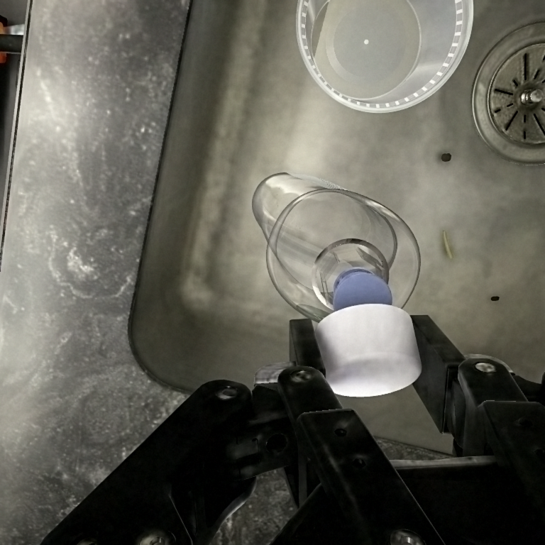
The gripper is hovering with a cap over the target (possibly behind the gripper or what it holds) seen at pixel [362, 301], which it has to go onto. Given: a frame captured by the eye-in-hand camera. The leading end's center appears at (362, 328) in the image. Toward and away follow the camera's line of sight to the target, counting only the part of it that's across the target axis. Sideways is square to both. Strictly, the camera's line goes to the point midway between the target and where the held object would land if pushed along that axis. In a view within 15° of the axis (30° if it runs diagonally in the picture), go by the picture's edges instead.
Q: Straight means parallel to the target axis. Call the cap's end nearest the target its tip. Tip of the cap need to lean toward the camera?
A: No
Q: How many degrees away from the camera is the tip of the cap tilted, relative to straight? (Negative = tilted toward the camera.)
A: -38°
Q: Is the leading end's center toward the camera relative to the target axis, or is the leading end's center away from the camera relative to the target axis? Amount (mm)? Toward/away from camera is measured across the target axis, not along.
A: 4.8 mm away
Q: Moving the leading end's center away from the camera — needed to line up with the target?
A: No
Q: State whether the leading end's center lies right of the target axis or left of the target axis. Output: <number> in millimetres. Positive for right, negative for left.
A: -3.8
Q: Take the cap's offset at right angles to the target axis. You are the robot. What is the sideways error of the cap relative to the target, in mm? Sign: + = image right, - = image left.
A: -3.8 mm
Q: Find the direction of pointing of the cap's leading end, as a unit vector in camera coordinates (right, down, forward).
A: [-0.05, -0.81, 0.58]
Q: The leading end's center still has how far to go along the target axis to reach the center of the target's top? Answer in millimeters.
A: 10.4 mm
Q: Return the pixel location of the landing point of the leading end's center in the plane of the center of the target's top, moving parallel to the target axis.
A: (358, 318)
